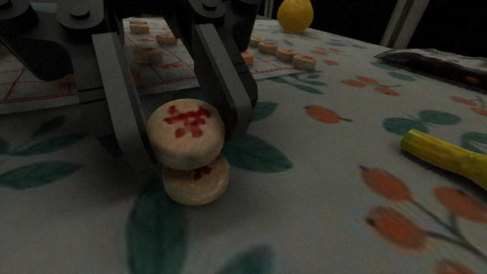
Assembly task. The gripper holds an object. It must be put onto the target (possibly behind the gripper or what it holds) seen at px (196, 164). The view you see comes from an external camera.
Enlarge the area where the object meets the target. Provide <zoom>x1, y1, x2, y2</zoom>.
<zoom>110, 90, 260, 240</zoom>
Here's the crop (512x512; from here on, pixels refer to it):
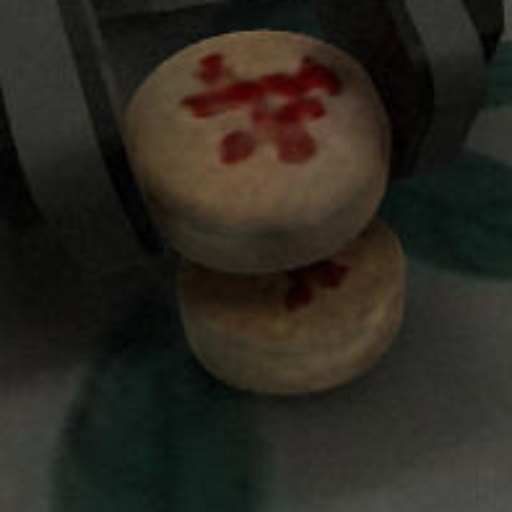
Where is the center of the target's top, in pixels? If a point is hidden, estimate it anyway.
(294, 254)
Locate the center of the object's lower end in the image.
(267, 174)
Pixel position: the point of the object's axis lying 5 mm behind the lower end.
(263, 144)
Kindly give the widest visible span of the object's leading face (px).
246
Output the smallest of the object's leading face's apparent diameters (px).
191
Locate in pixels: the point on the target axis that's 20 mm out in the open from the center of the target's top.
(285, 97)
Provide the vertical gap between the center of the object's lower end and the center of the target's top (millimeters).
10.0
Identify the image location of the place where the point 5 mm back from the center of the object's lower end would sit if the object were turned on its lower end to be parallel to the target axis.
(264, 133)
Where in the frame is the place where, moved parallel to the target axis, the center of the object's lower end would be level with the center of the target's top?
(273, 246)
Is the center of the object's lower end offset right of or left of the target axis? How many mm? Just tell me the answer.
2.2 mm left
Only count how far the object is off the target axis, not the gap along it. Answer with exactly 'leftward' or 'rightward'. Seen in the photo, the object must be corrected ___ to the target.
rightward
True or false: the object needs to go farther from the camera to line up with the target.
False
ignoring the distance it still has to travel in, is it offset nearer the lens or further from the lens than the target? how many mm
further from the lens, 1.6 mm
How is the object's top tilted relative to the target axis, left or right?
left
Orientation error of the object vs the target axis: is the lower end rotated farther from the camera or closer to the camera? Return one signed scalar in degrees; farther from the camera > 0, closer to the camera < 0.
17
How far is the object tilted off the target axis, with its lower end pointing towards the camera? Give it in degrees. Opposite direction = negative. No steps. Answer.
-17
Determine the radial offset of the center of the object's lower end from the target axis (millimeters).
2.7
